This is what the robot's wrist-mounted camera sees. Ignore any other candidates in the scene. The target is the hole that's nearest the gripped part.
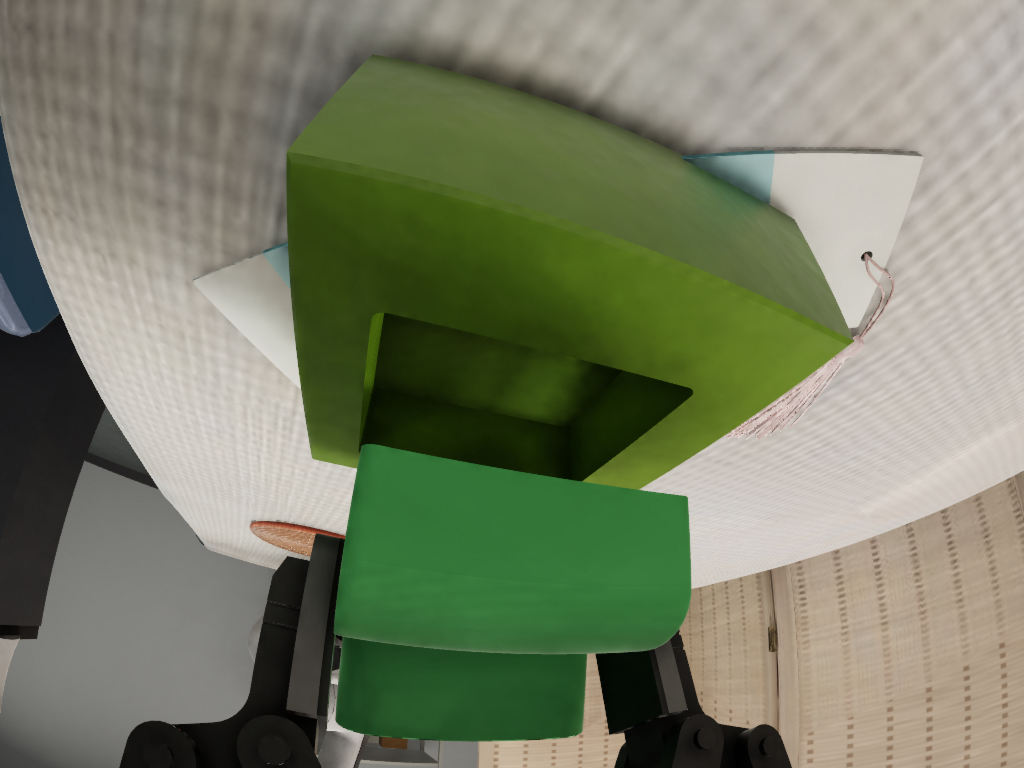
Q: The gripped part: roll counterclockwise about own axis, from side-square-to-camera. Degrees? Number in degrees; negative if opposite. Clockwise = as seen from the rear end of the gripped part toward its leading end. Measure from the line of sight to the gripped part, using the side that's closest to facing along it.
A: -17
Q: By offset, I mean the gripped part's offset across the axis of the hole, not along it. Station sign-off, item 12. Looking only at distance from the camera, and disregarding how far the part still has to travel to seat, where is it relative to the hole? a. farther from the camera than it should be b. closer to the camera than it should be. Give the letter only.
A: a
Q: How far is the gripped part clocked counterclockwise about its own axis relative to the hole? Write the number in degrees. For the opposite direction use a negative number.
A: -2
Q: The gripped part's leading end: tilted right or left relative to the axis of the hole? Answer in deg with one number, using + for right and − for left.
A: 1
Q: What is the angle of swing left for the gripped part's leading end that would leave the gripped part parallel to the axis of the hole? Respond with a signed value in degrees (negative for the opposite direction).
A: 1
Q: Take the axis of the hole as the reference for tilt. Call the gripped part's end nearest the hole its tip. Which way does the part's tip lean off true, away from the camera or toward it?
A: Toward
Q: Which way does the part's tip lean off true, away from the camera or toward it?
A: Toward
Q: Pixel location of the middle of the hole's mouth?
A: [500, 429]
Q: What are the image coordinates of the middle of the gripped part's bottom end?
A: [493, 512]
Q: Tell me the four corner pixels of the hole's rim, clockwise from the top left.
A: [372, 309], [698, 390], [568, 491], [358, 454]
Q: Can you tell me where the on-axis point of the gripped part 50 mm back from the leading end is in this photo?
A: [477, 726]
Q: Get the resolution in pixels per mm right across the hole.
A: 4.2
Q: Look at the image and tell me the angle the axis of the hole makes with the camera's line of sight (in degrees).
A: 63°
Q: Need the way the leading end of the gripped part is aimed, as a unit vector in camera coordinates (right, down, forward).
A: [0.06, -0.87, 0.48]
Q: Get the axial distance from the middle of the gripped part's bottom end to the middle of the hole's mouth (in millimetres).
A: 19 mm
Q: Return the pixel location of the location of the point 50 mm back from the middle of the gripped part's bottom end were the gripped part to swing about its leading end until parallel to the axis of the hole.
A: [479, 729]
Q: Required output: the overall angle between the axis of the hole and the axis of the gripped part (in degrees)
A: 4°
